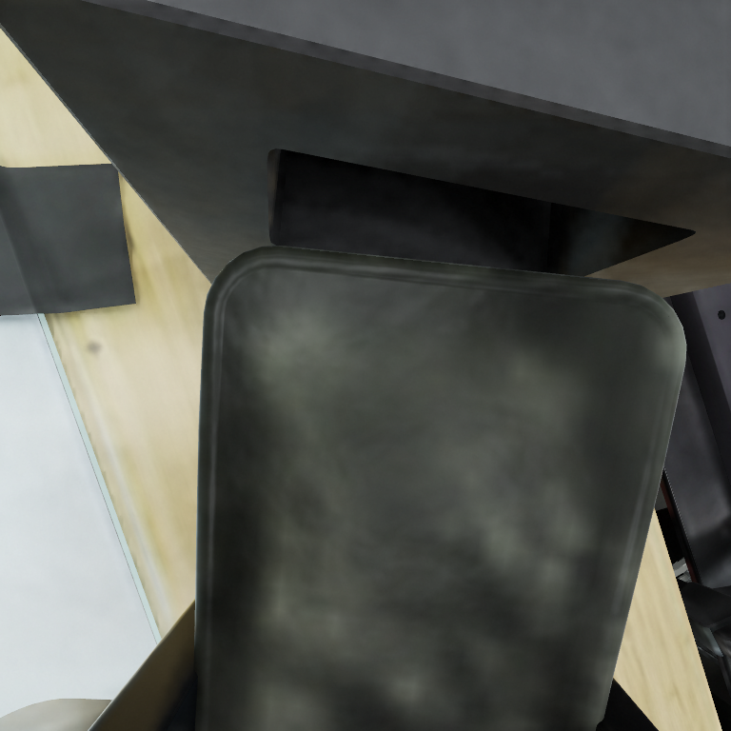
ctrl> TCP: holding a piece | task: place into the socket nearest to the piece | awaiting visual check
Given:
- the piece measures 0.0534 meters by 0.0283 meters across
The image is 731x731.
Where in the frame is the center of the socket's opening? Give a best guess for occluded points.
[453, 240]

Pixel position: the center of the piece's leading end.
[433, 269]

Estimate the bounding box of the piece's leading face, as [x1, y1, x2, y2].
[234, 229, 676, 293]

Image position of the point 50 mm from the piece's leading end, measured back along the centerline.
[392, 603]

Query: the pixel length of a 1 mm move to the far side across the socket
2.5

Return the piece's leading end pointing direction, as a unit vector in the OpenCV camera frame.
[0.10, -0.99, -0.11]

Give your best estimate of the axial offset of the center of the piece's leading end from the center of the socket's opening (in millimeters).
6.4 mm

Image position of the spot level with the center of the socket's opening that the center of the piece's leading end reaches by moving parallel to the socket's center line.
[437, 223]

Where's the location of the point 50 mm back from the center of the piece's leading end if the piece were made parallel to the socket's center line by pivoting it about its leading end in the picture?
[402, 644]

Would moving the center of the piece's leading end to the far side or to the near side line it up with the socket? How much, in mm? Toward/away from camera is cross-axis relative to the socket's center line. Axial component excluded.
far side, 5.9 mm

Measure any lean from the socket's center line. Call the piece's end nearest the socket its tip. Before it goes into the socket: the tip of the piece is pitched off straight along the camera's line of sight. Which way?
Toward the lens

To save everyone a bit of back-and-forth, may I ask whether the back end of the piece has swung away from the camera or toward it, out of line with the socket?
Away

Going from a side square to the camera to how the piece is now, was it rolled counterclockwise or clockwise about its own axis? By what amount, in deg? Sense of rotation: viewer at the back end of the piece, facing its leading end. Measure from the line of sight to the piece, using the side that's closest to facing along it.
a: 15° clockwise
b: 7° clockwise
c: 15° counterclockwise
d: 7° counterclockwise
b

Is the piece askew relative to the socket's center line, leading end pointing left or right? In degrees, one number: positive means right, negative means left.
2

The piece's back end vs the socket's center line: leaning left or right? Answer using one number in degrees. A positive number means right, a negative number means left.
-2

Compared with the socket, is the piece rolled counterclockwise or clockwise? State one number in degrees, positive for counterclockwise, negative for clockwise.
12

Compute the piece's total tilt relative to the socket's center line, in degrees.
10°
